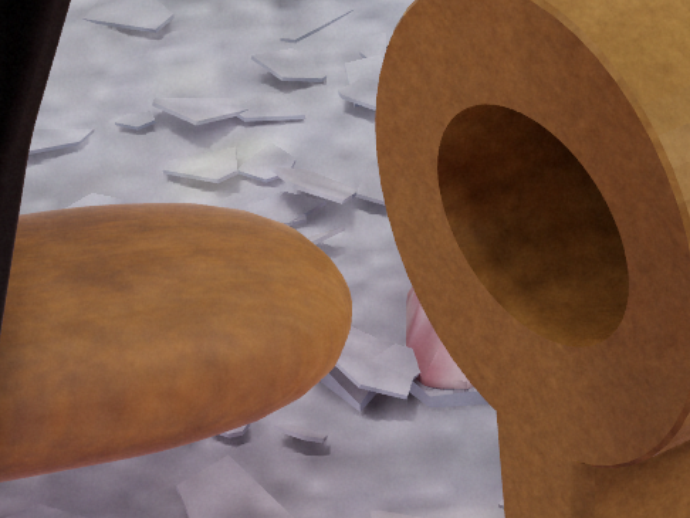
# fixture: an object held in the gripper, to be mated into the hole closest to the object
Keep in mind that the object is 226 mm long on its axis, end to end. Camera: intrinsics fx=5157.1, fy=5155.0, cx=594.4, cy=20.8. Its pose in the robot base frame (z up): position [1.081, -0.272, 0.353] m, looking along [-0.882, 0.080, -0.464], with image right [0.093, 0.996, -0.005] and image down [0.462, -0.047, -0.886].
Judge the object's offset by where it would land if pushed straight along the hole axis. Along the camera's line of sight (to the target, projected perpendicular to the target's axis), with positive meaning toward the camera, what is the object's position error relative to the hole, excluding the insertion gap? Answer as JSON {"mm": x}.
{"mm": 3.3}
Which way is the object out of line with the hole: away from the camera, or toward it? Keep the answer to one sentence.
It is out of line toward the camera.
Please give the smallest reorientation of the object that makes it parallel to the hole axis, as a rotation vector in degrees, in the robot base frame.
[10, 7, 1]
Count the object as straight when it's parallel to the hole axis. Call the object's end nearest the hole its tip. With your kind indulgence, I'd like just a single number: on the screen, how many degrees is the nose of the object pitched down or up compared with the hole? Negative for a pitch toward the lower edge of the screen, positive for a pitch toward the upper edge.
-10°
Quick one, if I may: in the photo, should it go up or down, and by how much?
Down, 1.4 mm
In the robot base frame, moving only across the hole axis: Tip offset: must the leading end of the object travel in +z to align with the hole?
No
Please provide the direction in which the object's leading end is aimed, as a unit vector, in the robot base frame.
[-0.54, 0.81, -0.21]
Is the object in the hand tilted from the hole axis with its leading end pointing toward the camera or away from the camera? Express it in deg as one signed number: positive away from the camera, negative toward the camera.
7
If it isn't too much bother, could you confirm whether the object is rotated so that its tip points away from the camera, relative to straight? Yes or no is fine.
Yes
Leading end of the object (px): [331, 294]
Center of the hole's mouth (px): [531, 225]
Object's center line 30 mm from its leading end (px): [84, 335]
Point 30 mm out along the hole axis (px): [299, 322]
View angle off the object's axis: 53°
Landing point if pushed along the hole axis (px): [542, 206]
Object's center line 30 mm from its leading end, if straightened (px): [84, 396]
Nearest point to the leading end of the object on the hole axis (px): [321, 313]
